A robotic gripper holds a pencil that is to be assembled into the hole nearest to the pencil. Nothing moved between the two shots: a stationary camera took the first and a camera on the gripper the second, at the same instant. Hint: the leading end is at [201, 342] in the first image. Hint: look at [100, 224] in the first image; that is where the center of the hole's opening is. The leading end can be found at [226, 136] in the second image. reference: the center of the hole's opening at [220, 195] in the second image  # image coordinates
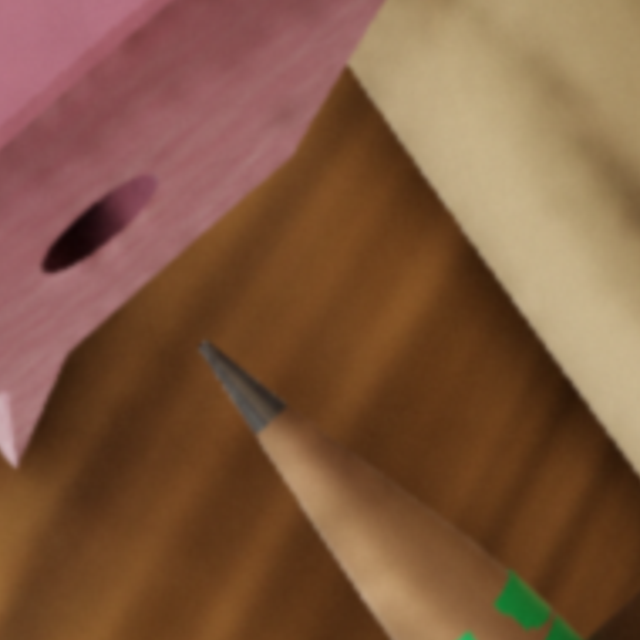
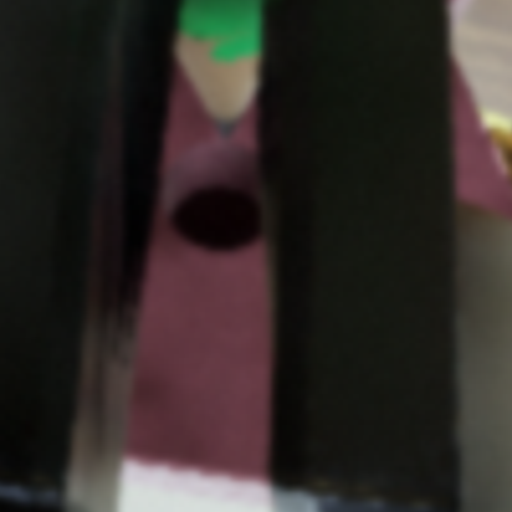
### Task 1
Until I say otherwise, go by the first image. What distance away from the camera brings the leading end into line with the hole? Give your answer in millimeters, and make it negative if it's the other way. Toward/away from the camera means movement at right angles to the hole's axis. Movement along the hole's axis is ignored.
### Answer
-1.9
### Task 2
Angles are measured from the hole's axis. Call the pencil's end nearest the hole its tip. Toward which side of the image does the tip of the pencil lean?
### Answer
Left
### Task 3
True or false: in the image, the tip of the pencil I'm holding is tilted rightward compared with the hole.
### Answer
False
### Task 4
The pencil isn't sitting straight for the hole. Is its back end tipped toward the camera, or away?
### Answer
Away
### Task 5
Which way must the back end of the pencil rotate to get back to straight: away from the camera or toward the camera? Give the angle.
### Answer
Toward the camera, 4.2°
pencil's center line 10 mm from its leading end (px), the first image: [321, 472]
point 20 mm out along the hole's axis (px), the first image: [332, 497]
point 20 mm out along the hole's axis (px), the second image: [221, 110]
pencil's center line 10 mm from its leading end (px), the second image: [224, 78]
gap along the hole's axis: 8.6 mm
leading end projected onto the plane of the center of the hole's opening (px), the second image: [225, 171]
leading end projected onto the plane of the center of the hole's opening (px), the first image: [107, 229]
